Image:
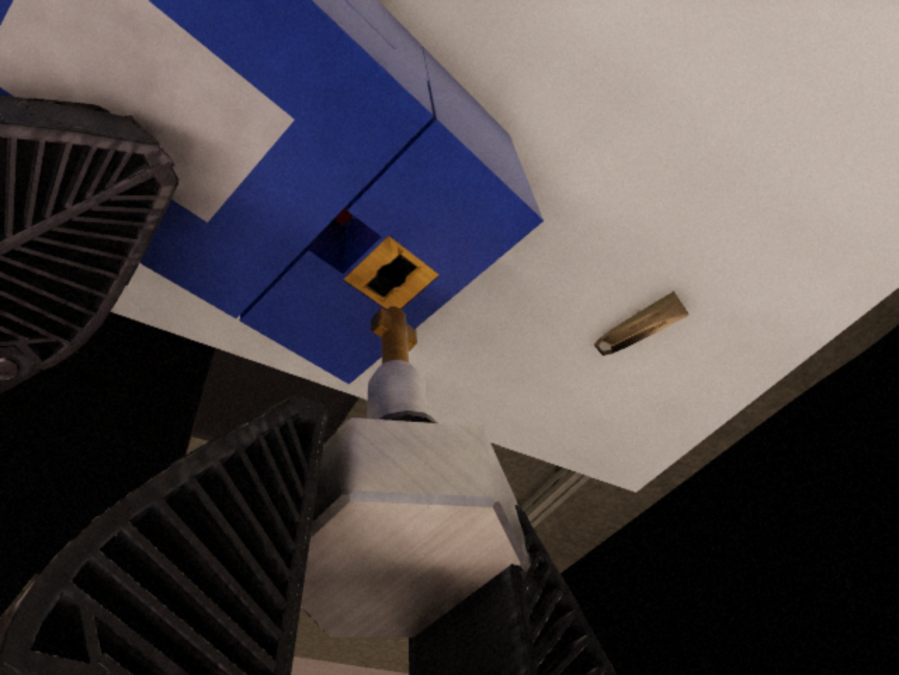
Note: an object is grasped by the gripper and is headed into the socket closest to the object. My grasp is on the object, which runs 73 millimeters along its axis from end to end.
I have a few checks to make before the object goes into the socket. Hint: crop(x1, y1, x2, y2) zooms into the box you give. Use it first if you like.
crop(260, 220, 500, 460)
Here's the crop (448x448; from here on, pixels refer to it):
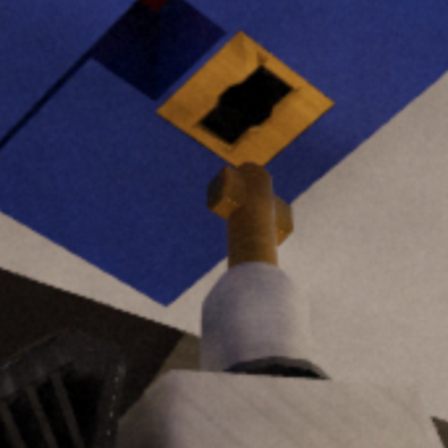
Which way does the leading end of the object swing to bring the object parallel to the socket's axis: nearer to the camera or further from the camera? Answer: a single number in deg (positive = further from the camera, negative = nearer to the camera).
-5.2
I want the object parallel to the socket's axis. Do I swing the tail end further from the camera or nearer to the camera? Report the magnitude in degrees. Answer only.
Further, 5.2°
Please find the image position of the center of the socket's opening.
[245, 108]
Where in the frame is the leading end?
[248, 170]
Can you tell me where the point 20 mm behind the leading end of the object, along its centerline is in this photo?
[252, 264]
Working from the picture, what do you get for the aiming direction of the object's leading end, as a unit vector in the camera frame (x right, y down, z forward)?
[-0.10, -0.59, 0.80]
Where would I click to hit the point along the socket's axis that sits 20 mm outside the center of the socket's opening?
[249, 200]
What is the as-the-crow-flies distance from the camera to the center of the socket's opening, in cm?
16.4 cm
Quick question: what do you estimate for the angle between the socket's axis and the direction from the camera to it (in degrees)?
35.7°
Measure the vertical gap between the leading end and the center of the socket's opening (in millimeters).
13 mm
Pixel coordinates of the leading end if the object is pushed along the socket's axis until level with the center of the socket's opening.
[246, 111]
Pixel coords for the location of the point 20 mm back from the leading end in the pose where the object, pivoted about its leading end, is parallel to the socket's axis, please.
[252, 275]
